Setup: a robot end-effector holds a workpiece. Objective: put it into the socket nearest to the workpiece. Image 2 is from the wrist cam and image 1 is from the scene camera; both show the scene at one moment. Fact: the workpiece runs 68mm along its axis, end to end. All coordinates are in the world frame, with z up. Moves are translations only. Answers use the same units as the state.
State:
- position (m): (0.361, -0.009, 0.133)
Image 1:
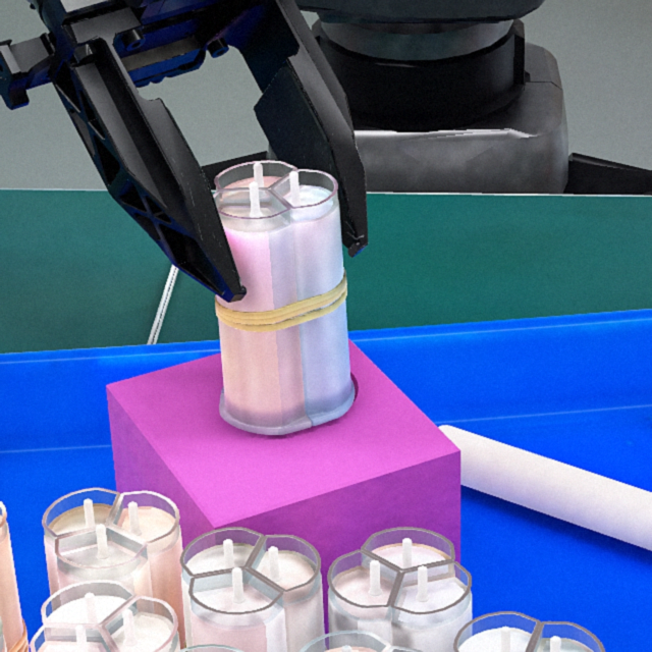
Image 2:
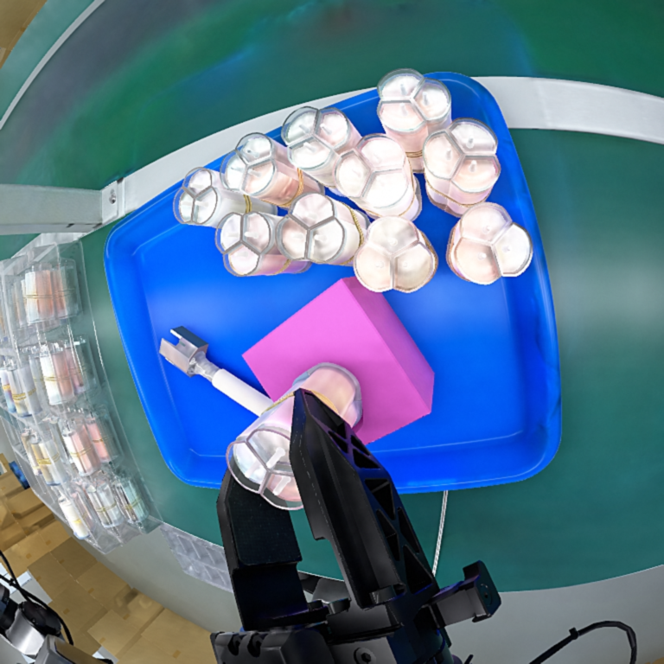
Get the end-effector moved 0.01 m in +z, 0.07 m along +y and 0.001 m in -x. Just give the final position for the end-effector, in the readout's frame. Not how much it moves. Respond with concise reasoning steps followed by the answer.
Now at (0.361, -0.009, 0.133)
Move by (-0.001, 0.070, 0.010)
x: 0.361 - 0.001 = 0.360
y: -0.009 + 0.070 = 0.061
z: 0.133 + 0.010 = 0.143
Answer: (0.360, 0.061, 0.143)
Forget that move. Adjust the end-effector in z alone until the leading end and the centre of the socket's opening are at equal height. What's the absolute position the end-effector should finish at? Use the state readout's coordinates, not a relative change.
(0.361, -0.009, 0.132)
